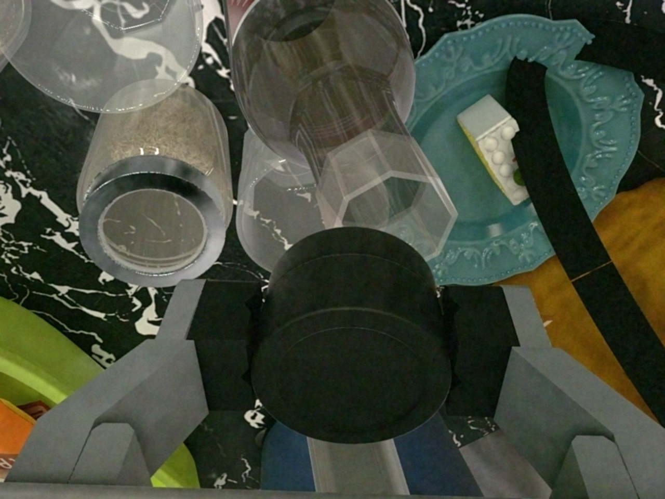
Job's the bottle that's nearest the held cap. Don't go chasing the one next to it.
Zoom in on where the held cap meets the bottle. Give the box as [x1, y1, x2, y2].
[130, 90, 510, 470]
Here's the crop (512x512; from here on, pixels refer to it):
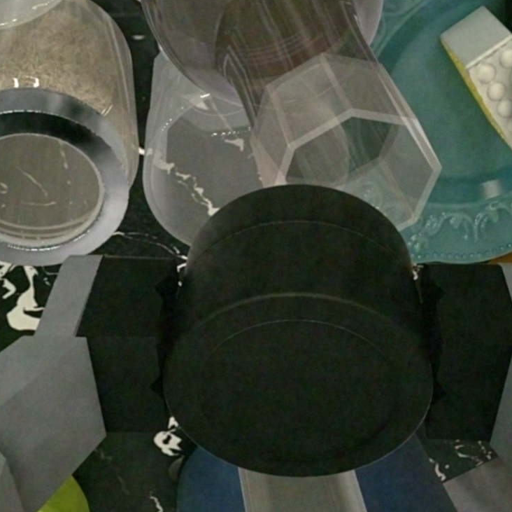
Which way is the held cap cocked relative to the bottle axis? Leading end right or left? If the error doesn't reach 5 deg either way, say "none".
Right
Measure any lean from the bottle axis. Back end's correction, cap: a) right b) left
a
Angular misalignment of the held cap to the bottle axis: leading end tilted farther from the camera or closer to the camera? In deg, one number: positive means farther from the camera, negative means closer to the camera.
+6
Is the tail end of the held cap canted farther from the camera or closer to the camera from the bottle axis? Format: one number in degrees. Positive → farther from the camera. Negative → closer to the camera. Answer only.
-6
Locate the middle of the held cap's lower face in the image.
[298, 276]
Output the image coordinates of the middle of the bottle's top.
[355, 185]
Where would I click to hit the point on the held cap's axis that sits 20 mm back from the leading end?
[297, 377]
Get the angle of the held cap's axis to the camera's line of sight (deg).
40 deg
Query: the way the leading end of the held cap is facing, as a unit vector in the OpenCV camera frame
[0.04, -0.57, 0.82]
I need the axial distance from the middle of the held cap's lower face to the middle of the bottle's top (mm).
17 mm
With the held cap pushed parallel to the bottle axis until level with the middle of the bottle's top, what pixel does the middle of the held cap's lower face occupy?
[277, 209]
